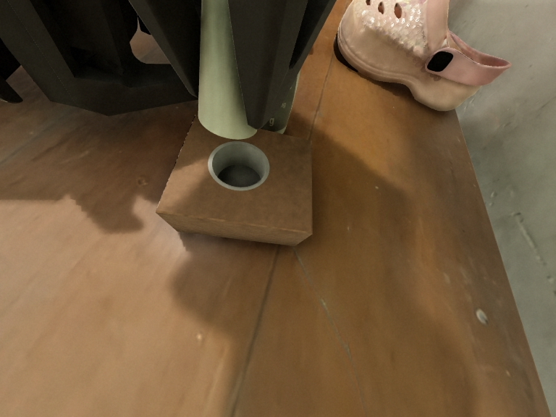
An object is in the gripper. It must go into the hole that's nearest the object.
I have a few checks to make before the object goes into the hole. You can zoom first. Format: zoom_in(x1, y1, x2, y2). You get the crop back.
zoom_in(80, 0, 290, 210)
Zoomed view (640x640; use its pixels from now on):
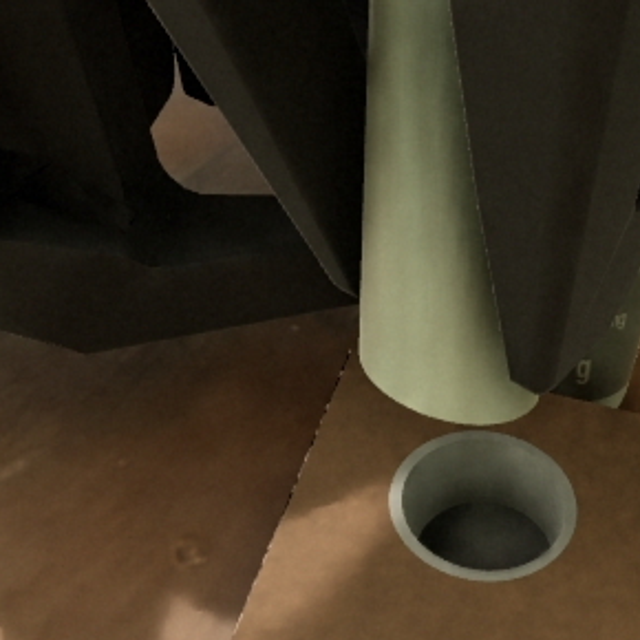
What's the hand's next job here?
Tilt the object's top 7° left and 11° toward the camera, pivoting on its lower end. Shift the object 3.5 mm right and 2.6 mm away from the camera. Then guide it straight in.
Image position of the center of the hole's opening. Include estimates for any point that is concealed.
(486, 501)
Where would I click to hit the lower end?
(454, 372)
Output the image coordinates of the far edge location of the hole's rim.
(485, 439)
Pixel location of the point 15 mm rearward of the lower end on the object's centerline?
(469, 188)
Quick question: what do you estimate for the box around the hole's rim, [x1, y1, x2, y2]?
[401, 439, 565, 570]
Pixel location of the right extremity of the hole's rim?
(565, 504)
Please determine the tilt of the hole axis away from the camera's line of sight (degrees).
38°
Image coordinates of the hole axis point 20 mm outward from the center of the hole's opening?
(488, 386)
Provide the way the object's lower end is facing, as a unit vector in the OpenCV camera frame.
[-0.30, 0.57, 0.77]
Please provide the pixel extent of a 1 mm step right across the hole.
7.1
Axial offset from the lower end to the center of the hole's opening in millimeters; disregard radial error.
23.6 mm
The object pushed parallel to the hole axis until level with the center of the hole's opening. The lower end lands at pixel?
(461, 515)
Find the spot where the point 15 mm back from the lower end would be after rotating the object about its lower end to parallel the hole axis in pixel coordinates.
(445, 201)
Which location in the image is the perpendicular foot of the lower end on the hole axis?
(489, 358)
